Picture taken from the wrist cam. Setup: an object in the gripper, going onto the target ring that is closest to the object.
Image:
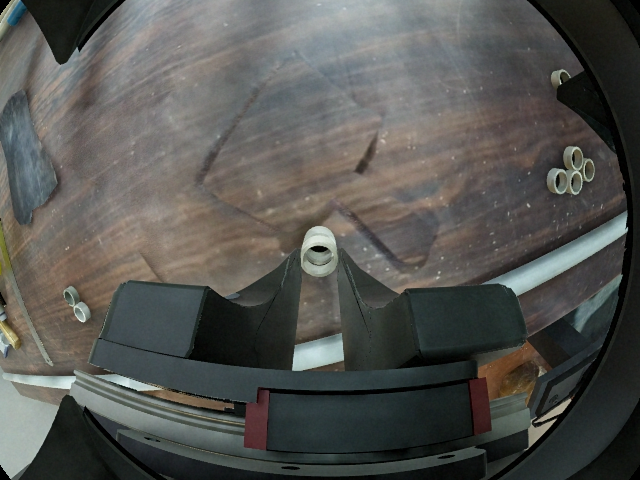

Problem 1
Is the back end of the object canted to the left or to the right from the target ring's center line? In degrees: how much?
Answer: 0°
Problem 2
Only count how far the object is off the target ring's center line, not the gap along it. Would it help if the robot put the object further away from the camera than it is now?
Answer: Yes
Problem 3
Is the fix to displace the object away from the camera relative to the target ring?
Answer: Yes
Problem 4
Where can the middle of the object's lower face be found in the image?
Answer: (319, 252)
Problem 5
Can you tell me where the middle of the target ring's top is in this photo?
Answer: (319, 248)
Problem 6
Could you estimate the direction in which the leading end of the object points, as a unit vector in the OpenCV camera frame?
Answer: [0.03, -0.36, 0.93]
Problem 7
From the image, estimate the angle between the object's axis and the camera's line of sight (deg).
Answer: 24°
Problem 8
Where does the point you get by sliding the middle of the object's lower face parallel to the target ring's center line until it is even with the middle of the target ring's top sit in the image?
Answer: (319, 246)
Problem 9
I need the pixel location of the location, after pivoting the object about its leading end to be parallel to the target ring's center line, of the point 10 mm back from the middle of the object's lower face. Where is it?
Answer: (318, 258)
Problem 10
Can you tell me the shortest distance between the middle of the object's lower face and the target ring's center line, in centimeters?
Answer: 0.16 cm
